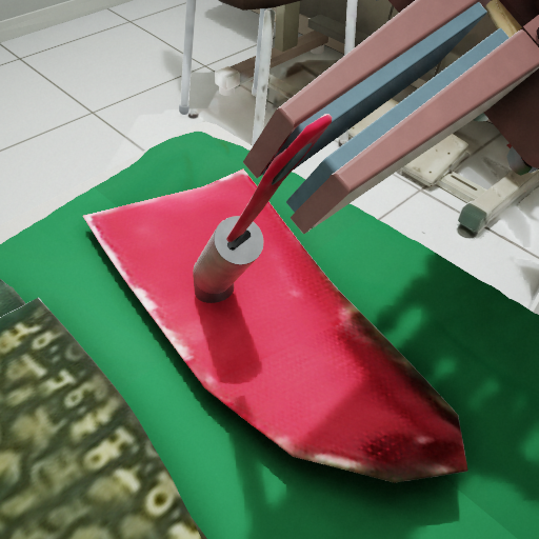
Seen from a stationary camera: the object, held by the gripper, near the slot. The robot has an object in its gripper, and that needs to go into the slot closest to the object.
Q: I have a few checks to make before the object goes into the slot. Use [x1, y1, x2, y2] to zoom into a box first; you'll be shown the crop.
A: [180, 200, 290, 310]
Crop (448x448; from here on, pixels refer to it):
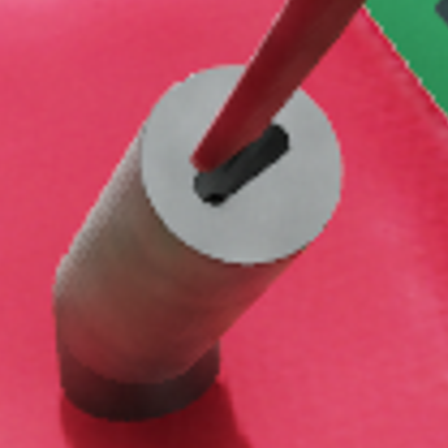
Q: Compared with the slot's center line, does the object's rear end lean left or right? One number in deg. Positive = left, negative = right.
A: 0
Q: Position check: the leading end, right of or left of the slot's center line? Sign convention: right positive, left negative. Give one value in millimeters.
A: -3.6
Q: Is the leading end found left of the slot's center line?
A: yes
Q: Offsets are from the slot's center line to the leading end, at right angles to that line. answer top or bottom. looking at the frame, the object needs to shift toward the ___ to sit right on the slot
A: top
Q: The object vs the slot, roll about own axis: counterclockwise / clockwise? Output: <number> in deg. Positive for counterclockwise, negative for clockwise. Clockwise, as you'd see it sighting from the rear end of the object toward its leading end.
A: 0
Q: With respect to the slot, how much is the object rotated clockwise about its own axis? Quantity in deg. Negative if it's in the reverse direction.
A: 0
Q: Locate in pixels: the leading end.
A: [223, 148]
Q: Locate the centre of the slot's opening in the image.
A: [242, 163]
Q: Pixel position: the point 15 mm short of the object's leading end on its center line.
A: [274, 76]
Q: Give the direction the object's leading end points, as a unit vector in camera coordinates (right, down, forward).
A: [-0.26, 0.23, 0.94]
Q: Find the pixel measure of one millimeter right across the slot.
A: 14.1
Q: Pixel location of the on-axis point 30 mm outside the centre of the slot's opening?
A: [354, 17]
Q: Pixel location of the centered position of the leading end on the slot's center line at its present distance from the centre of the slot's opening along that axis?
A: [277, 118]
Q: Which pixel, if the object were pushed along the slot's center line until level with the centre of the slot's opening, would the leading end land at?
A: [191, 192]
